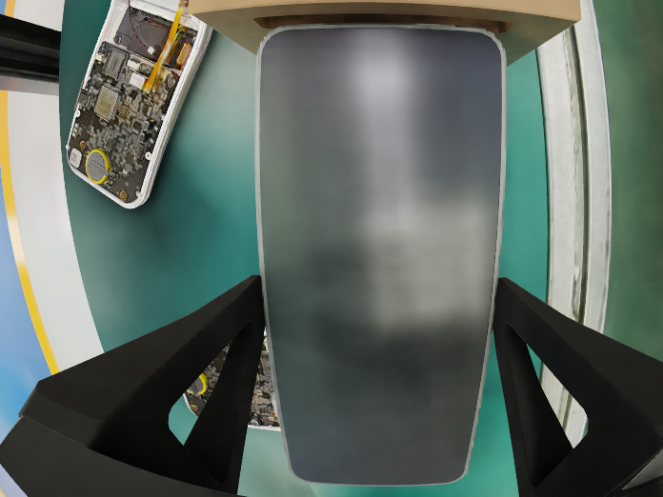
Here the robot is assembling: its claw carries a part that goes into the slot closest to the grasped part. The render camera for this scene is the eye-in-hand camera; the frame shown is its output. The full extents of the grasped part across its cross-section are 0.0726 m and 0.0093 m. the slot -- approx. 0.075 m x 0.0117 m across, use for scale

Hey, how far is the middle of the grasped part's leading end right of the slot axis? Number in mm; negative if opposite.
0
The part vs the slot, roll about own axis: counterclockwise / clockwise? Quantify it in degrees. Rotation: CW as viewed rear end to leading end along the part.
clockwise, 1°
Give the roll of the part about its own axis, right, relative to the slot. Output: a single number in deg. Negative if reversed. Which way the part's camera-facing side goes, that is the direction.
1
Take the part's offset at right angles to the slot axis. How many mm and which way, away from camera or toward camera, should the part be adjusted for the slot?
2 mm toward the camera.
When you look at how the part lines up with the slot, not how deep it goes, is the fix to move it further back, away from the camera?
No
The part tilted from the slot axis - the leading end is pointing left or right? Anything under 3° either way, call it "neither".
neither
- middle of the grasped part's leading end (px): (381, 26)
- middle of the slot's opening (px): (382, 20)
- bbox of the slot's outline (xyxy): [251, 17, 515, 33]
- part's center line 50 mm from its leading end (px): (379, 195)
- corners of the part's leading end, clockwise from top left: (270, 25), (492, 27), (484, 35), (278, 33)
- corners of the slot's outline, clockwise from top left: (251, 17), (515, 22), (503, 33), (264, 29)
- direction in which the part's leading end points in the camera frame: [0.01, -0.99, -0.11]
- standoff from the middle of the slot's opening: 1 mm
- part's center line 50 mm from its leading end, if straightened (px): (377, 196)
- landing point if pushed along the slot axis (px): (381, 22)
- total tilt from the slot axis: 1°
